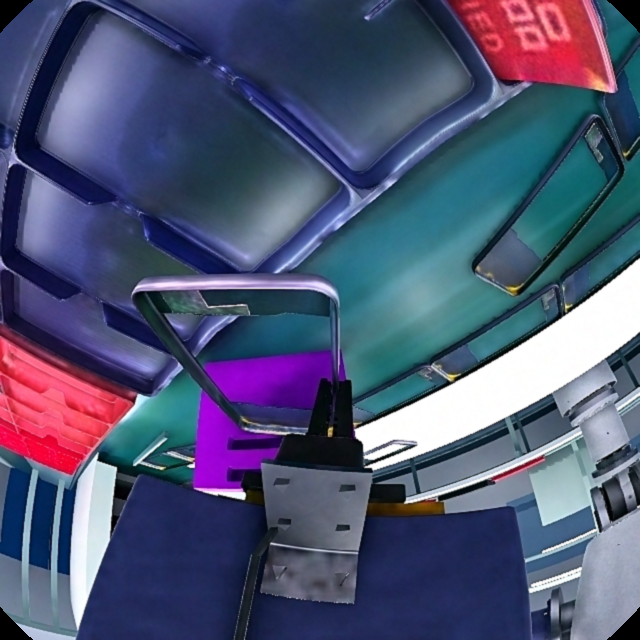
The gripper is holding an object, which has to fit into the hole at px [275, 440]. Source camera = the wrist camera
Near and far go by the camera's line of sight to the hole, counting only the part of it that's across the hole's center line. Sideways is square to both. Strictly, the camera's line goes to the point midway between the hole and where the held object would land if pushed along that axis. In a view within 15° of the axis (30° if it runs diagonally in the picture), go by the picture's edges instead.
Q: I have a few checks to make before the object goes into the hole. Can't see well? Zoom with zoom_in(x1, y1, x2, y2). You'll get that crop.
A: zoom_in(120, 160, 440, 480)
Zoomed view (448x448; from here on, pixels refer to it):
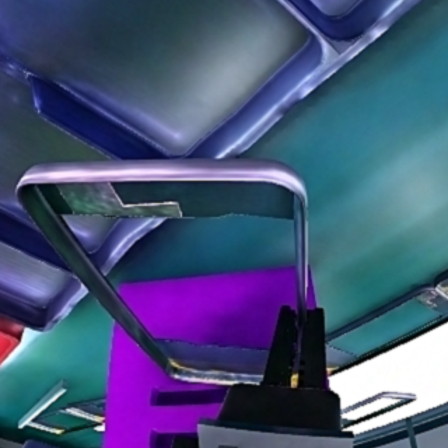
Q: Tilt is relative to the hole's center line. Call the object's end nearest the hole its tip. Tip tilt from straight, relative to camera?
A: 3° away from the camera.
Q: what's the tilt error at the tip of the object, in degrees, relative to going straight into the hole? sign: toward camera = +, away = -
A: -3°
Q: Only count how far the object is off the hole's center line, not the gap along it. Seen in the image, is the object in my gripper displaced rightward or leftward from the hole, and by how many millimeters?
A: Rightward, 13 mm
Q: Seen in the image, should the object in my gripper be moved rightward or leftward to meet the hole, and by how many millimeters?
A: Leftward, 13 mm
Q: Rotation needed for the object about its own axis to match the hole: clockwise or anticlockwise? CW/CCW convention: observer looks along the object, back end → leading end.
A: anticlockwise
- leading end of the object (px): (237, 379)
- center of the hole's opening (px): (218, 392)
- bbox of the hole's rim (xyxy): [150, 376, 288, 406]
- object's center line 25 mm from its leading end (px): (230, 366)
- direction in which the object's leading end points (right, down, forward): [0.05, 0.60, 0.79]
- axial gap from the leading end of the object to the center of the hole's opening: 5 mm
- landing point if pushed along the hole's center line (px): (238, 382)
